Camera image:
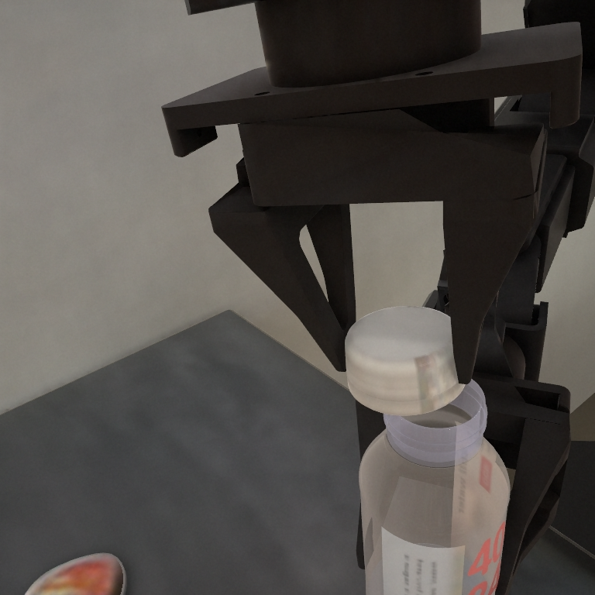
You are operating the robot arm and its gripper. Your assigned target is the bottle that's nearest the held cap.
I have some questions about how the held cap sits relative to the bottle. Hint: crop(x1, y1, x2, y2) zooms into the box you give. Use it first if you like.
crop(295, 250, 595, 550)
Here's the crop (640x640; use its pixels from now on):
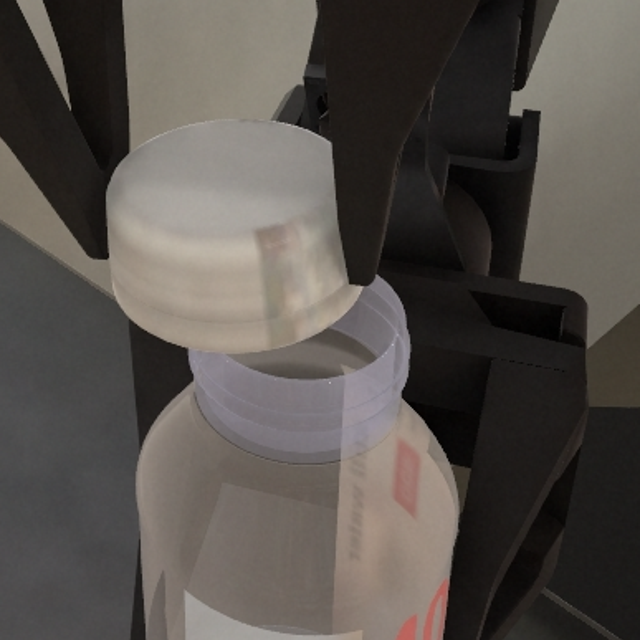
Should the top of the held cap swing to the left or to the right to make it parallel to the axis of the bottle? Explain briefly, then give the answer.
Lower end at [236, 276]
20 mm back along its center line: [226, 175]
If it were straight, that would be at [235, 178]
The difference has a component of 9.5 px to the left
At about 6.32 px/mm, that's 9.5 / 6.32 = 1.5 mm
Its top leans asin(1.5 / 20) = 4° that way, so its lower end points to the right
=> right
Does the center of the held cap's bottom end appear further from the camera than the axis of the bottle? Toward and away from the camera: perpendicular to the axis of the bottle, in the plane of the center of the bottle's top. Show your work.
Lower end at [236, 276], bottle at [297, 309]
Gap along the axis ≈ 5.0 mm
Pushed straight on, it lands at [236, 298]
Its miss has a component of 8.5 px further from the camera
Scale that way ≈ 3.86 px/mm
Offset = 8.5 / 3.86 = 2.2 mm
=> yes
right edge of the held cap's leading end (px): [365, 273]
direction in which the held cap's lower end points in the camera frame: [0.17, 0.87, 0.46]
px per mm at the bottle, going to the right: 6.1
